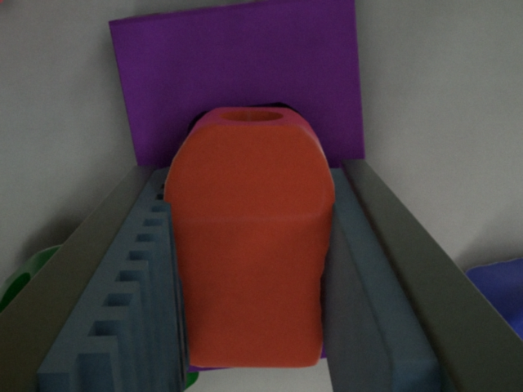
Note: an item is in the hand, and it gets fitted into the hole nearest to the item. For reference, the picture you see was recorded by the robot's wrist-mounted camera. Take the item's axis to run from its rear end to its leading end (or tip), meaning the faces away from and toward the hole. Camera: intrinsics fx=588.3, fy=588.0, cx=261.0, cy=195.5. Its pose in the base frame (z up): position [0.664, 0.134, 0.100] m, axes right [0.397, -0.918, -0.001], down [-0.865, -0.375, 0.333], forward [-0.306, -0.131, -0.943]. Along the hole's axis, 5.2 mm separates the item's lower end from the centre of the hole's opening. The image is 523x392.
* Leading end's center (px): (252, 226)
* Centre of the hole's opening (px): (257, 223)
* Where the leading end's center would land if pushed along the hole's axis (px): (253, 213)
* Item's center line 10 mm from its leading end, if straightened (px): (251, 256)
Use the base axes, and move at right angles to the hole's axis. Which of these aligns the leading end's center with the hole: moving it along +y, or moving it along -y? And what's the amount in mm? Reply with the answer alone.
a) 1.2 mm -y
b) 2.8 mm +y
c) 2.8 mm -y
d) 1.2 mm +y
a
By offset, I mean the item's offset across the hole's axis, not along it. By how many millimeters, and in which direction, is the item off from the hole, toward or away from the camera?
1.6 mm toward the camera
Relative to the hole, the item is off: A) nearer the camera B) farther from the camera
A
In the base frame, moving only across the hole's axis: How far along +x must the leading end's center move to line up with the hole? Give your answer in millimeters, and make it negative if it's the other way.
-1.3
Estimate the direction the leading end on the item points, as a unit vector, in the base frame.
[-0.03, -0.02, -1.00]
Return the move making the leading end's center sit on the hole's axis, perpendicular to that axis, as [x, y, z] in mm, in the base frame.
[-1.3, -1.2, 0.0]
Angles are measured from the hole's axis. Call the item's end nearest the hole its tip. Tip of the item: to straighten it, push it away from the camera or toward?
Toward
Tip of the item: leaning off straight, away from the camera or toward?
Away
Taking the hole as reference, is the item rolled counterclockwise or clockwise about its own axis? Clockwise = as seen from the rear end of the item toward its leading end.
Clockwise
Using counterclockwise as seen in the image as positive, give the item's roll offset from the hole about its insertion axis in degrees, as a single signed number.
-7
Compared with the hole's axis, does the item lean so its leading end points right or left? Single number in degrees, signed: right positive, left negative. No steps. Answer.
1
